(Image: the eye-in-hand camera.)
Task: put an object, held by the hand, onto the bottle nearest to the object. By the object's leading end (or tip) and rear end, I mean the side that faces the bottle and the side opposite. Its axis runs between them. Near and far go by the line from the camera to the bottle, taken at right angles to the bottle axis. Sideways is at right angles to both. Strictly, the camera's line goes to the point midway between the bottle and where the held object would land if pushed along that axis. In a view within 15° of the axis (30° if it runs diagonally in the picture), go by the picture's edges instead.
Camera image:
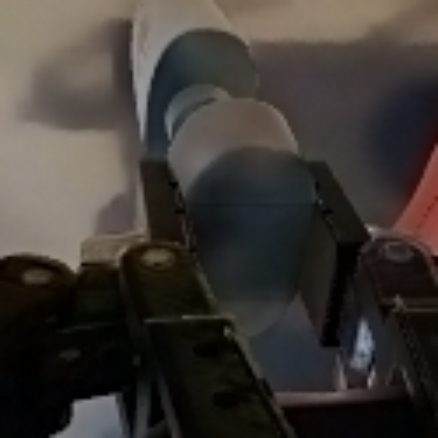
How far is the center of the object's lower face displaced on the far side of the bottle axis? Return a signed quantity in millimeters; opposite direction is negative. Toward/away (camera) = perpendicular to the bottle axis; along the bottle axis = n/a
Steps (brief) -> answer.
Leading end at (226, 196), bottle at (208, 136)
Gap along the axis ≈ 22.4 mm
Pushed straight on, it lands at (213, 160)
Its miss has a component of 23.6 px further from the camera
Scale that way ≈ 4.01 px/mm
Offset = 23.6 / 4.01 = 5.9 mm
Final answer: 5.9
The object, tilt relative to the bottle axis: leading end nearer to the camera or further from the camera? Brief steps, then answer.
Leading end at (226, 196)
20 mm back along its center line: (242, 251)
If it were straight, that would be at (239, 237)
The difference has a component of 14.2 px further from the camera
At about 4.68 px/mm, that's 14.2 / 4.68 = 3.0 mm
Its rear end leans asin(3.0 / 20) = 9° that way, so its leading end points nearer to the camera
Final answer: nearer
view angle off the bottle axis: 20 degrees
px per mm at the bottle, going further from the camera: 4.1
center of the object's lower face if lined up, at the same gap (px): (220, 171)
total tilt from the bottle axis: 9 degrees
